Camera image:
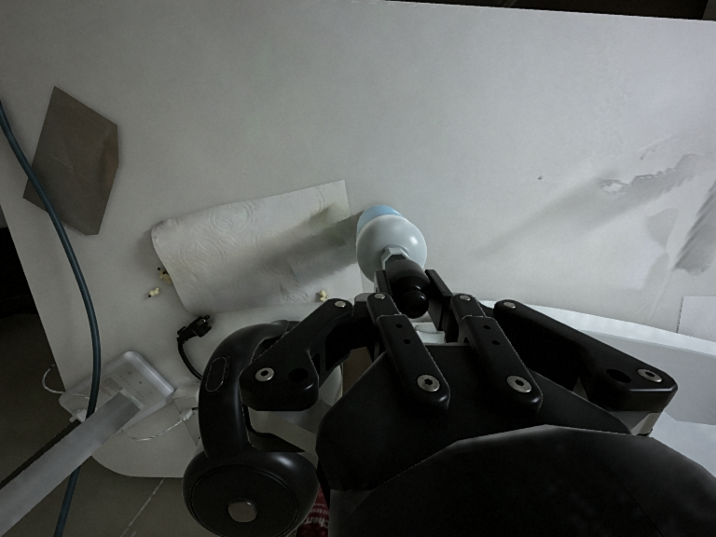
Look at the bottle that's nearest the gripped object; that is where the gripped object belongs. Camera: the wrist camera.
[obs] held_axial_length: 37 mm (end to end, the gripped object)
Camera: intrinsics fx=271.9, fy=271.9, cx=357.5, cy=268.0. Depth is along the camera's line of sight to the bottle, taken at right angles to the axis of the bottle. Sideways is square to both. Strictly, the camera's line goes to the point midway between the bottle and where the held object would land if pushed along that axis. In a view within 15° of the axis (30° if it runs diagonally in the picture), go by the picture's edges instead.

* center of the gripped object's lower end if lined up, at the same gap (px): (403, 280)
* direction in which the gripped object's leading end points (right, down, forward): [-0.02, -0.39, 0.92]
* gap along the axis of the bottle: 3.34 cm
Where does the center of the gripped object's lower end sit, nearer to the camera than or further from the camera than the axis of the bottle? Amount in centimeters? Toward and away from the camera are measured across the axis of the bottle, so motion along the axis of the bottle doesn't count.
nearer, 0.16 cm
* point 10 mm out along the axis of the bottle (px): (398, 269)
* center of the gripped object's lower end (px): (402, 278)
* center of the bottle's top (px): (396, 265)
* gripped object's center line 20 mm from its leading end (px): (408, 293)
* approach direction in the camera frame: [0.00, -0.30, 0.95]
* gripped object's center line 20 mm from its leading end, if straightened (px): (408, 290)
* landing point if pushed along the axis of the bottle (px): (396, 264)
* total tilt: 6°
